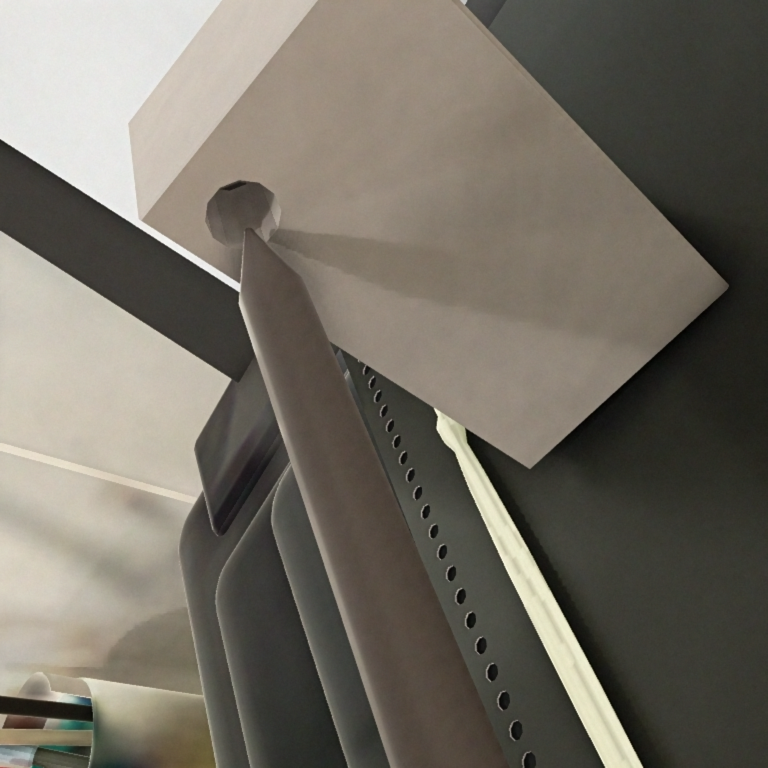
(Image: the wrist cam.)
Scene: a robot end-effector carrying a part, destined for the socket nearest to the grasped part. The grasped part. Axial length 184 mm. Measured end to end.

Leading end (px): [248, 229]
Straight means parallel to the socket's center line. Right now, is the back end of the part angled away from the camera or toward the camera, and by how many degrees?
Away from the camera, 7 degrees
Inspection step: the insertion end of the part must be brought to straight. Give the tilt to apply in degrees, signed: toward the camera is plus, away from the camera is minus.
-7°
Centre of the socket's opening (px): [243, 215]
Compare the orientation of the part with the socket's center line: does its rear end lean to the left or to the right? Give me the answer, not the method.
Right
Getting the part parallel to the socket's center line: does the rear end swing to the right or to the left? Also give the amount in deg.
Left, 2 degrees
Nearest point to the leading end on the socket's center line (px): [244, 217]
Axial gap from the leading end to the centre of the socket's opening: 1 mm
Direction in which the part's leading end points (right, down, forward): [-0.31, -0.66, 0.68]
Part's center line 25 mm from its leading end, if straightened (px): [281, 333]
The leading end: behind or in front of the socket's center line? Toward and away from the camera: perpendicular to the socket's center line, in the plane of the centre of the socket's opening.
Behind
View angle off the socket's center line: 27 degrees
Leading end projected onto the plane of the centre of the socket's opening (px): [247, 228]
